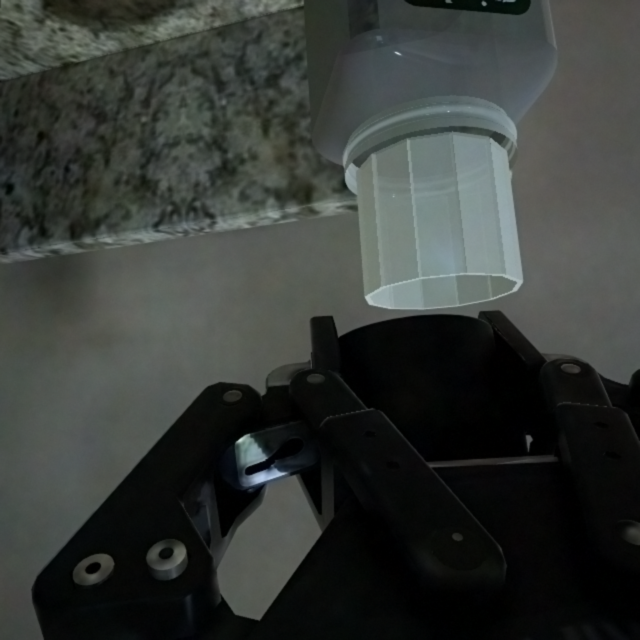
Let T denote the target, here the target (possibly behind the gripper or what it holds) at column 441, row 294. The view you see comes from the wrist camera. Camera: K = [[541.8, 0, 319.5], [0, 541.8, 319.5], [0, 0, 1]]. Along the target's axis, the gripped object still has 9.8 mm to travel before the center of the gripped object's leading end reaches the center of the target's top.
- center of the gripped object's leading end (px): (409, 340)
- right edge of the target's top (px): (522, 286)
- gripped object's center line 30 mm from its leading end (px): (423, 444)
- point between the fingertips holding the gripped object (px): (404, 338)
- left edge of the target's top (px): (364, 301)
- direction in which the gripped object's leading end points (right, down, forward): [-0.08, -0.95, 0.32]
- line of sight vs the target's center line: 78°
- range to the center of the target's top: 14.9 cm
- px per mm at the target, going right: 3.8
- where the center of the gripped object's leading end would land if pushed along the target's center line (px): (406, 307)
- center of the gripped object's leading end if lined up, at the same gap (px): (444, 330)
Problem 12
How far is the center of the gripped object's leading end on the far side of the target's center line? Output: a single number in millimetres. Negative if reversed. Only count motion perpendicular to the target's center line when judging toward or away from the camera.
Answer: +14
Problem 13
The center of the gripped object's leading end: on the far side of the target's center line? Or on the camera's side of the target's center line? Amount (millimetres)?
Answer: far side, 14 mm
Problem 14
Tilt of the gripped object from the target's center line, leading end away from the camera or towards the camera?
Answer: away
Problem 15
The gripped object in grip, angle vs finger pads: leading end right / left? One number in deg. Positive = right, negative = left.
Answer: -1
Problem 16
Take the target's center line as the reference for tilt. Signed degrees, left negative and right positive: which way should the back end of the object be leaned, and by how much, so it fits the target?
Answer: -3°
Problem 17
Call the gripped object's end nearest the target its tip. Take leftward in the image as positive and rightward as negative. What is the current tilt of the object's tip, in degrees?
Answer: 3°
